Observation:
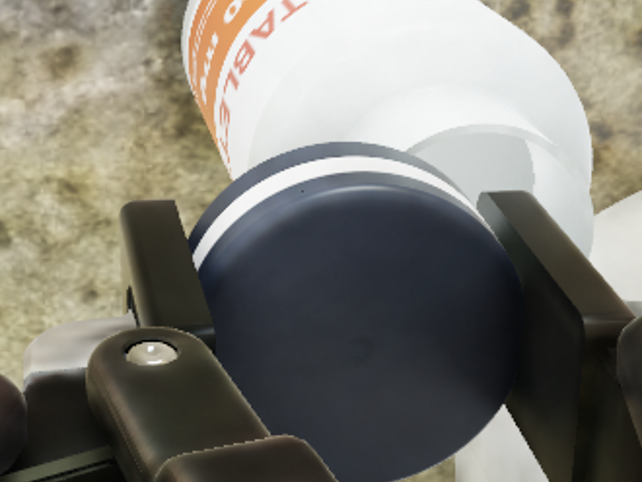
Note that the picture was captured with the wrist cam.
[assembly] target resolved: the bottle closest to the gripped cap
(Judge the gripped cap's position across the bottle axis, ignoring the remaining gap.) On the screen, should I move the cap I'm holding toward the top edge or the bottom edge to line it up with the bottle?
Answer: top

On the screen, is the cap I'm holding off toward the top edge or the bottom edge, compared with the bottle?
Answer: bottom

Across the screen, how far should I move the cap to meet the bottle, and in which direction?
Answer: 19.5 mm to the right

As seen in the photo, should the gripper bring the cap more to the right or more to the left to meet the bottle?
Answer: It should bring it more to the right.

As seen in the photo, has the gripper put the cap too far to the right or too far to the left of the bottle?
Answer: It has put it too far to the left.

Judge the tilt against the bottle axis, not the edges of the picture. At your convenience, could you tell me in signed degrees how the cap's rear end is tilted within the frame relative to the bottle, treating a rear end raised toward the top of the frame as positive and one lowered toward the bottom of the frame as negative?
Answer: -2°

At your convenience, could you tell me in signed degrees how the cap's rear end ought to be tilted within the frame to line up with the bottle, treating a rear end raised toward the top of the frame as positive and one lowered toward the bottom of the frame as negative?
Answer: +2°

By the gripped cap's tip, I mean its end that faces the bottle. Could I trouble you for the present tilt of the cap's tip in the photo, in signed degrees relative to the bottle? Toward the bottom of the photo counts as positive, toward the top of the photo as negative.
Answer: -2°

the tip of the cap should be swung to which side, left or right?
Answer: left
